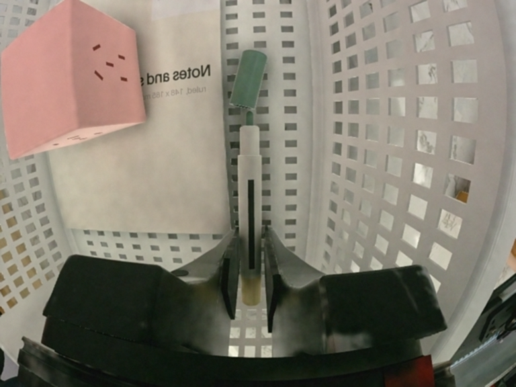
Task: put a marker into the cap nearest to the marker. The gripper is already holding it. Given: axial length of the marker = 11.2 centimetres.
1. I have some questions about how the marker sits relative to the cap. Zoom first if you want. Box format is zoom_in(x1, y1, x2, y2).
zoom_in(210, 80, 310, 180)
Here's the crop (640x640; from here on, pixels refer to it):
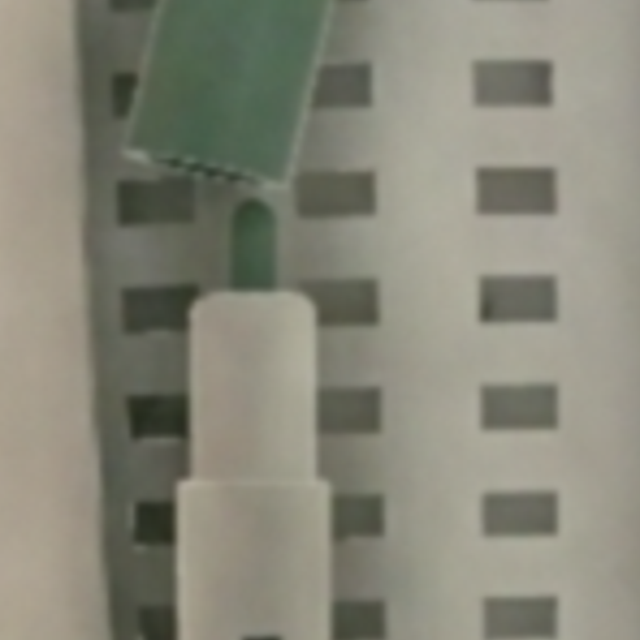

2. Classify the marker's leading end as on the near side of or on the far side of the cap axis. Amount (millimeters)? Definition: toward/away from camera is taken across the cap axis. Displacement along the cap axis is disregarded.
Can't tell exactly from this view: somewhere between 14 mm to the near side and 5 mm to the far side. A closer look or another angle would help.

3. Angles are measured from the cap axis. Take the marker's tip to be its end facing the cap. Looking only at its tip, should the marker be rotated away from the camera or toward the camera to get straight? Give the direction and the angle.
Toward the camera, 5°

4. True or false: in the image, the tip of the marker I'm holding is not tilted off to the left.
False

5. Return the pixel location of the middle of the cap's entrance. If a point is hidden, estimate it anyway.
(205, 169)

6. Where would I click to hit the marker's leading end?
(253, 199)

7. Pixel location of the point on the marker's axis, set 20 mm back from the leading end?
(253, 444)

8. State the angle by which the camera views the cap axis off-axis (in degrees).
86

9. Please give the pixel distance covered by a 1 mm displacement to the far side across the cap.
0.9

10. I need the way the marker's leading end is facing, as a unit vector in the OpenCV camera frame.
[0.00, -0.98, -0.19]

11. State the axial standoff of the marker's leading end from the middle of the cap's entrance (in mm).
2

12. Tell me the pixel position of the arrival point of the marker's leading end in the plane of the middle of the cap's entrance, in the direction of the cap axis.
(257, 180)

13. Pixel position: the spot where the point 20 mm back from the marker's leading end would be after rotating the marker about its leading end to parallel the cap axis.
(198, 437)

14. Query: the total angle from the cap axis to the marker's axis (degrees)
14
